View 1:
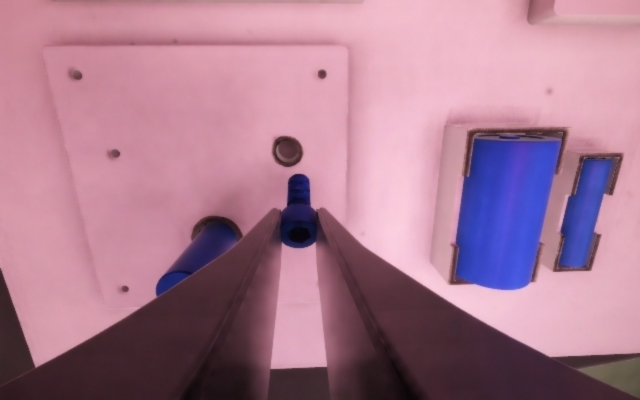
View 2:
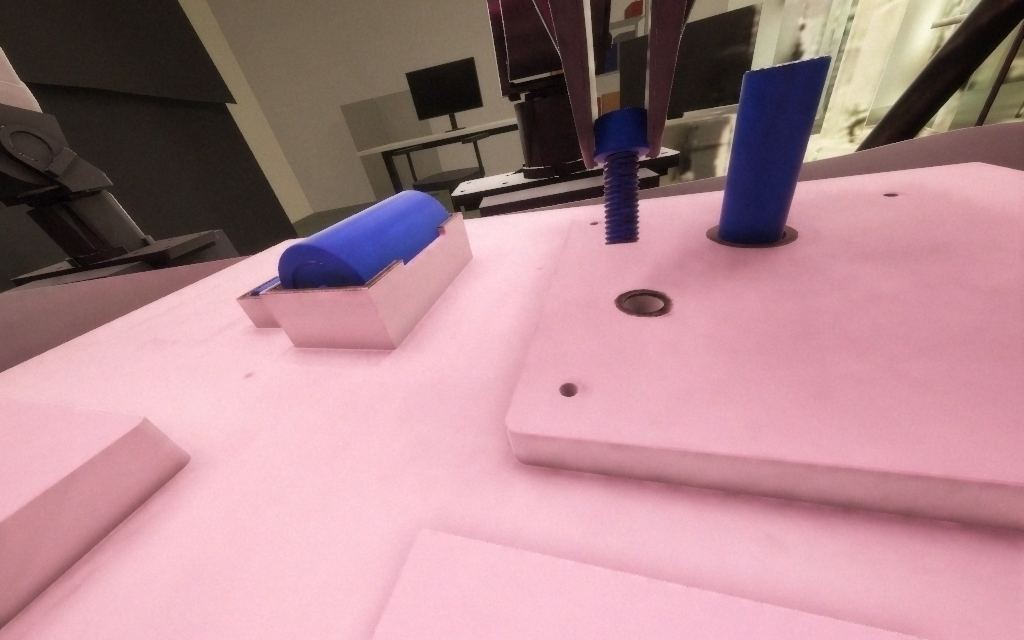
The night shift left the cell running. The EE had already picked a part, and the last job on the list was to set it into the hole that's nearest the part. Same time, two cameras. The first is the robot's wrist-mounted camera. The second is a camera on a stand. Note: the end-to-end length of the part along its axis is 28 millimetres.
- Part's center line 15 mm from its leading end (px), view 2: (621, 179)
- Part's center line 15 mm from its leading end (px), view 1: (298, 207)
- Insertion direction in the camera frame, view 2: [0.18, 0.83, 0.54]
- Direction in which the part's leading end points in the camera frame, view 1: [-0.05, -0.64, 0.77]
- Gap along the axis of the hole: 11.0 mm
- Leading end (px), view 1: (298, 181)
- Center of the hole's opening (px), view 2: (643, 302)
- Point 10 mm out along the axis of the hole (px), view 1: (285, 155)
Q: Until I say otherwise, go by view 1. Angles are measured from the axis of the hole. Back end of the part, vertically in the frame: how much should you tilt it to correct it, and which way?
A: 23°, up
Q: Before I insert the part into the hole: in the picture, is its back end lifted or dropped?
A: Dropped
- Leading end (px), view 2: (621, 243)
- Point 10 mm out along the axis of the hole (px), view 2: (645, 263)
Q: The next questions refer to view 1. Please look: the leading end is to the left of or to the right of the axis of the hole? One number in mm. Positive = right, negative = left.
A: 4.8
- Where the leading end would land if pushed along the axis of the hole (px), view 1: (299, 175)
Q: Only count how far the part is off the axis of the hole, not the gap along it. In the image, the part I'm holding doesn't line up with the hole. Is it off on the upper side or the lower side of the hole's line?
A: lower
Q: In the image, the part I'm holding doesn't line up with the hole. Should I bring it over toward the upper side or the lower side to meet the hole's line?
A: upper
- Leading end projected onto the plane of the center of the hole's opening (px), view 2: (621, 283)
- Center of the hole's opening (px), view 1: (287, 151)
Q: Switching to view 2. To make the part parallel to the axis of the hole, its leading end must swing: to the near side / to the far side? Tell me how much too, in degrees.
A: 23° to the far side
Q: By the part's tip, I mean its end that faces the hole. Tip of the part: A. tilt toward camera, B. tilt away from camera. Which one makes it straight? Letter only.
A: B
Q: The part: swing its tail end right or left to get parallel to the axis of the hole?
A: Right
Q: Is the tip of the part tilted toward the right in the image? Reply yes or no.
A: yes
